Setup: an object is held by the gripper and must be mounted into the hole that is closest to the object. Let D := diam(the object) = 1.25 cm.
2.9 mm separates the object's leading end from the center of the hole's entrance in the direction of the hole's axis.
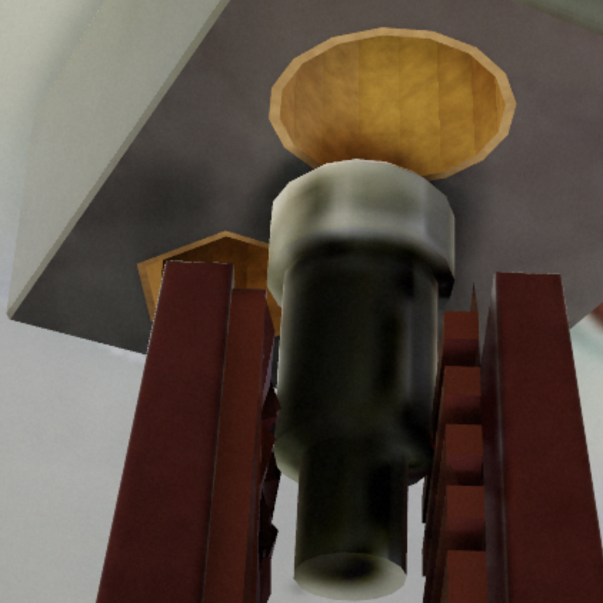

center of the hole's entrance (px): (392, 111)
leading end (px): (363, 207)
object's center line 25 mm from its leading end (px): (351, 534)
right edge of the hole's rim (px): (505, 110)
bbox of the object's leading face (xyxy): [272, 150, 453, 260]
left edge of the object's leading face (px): (271, 206)
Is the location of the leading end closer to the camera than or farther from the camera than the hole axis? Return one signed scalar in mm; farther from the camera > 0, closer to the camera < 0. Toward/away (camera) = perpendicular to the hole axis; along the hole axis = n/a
7
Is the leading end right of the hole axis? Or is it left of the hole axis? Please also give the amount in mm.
left, 2 mm
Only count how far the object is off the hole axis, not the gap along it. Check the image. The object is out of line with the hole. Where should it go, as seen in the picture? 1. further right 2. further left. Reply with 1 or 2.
1
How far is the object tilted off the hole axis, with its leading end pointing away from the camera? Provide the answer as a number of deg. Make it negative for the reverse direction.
1
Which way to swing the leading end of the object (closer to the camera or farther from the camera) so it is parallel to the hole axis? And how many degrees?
closer, 1°
